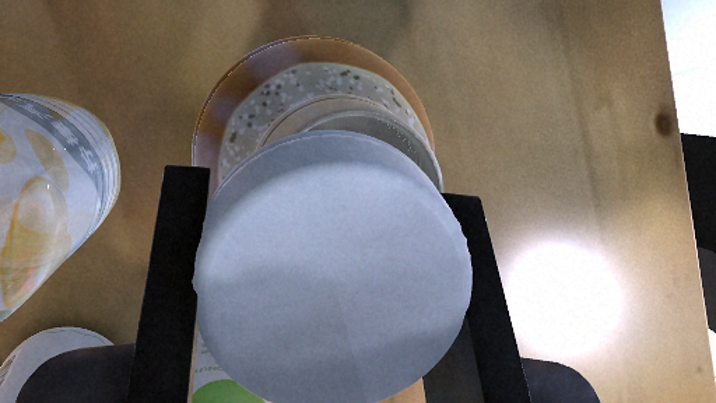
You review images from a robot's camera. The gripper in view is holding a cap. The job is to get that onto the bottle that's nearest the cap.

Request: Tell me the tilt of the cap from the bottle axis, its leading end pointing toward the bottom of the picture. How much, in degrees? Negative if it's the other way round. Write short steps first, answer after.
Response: Leading end at (325, 249)
10 mm back along its center line: (333, 279)
If it were straight, that would be at (334, 267)
The difference has a component of 11.5 px toward the bottom of the picture
At about 6.75 px/mm, that's 11.5 / 6.75 = 1.7 mm
Its tail end leans asin(1.7 / 10) = 10° that way, so its leading end points toward the top of the picture
Answer: -10
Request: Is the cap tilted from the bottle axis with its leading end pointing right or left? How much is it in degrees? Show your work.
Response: Leading end at (325, 249)
10 mm back along its center line: (333, 279)
If it were straight, that would be at (334, 267)
The difference has a component of 1.7 px left
At about 6.96 px/mm, that's 1.7 / 6.96 = 0.2 mm
Its tail end leans asin(0.2 / 10) = 1° that way, so its leading end points right
Answer: Right, 1°
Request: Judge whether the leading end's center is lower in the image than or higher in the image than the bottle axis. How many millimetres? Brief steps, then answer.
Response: Leading end at (325, 249), bottle at (355, 200)
Gap along the axis ≈ 9.6 mm
Pushed straight on, it lands at (318, 235)
Its miss has a component of 33.5 px toward the bottom of the picture
Scale that way ≈ 5.68 px/mm
Offset = 33.5 / 5.68 = 5.9 mm
Answer: Lower, 5.9 mm
